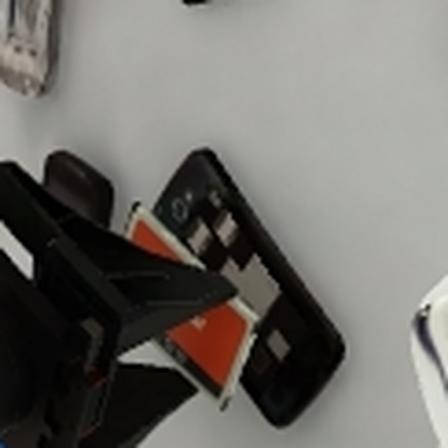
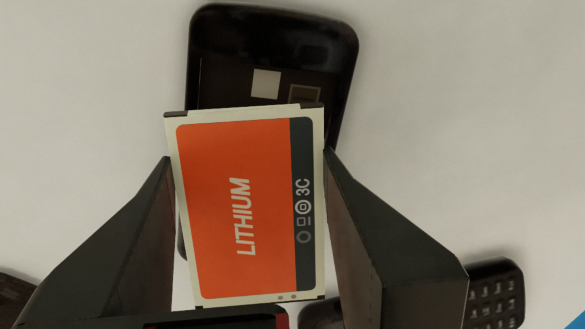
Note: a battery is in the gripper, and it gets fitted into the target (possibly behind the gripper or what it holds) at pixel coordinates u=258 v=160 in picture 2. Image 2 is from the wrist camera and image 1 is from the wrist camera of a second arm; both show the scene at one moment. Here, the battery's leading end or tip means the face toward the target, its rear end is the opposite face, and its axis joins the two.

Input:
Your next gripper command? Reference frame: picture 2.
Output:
Tilt the battery's rear end 5° farther from the camera, pivoting on its leading end. Turn it 11° clockwise, as seen from its rear end. Shift the battery 0.0029 m right and 0.0032 m closer to the camera. Then push it straight in.
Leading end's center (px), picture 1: (181, 305)
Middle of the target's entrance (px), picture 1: (231, 293)
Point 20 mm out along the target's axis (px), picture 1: (203, 306)
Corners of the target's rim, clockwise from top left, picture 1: (209, 183), (309, 328), (257, 400), (161, 261)
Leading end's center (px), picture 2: (253, 212)
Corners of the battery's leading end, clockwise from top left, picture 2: (164, 111), (322, 101), (324, 293), (196, 304)
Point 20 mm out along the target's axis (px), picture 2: (259, 185)
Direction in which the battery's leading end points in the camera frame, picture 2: [-0.09, -0.45, 0.89]
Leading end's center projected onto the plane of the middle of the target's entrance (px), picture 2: (252, 166)
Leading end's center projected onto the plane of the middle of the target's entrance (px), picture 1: (229, 285)
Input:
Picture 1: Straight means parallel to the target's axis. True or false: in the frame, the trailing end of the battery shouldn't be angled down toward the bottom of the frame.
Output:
True
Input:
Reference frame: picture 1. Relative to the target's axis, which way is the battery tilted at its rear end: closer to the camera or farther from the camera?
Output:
Closer
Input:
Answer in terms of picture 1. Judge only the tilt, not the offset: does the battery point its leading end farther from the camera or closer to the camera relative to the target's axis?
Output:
Farther
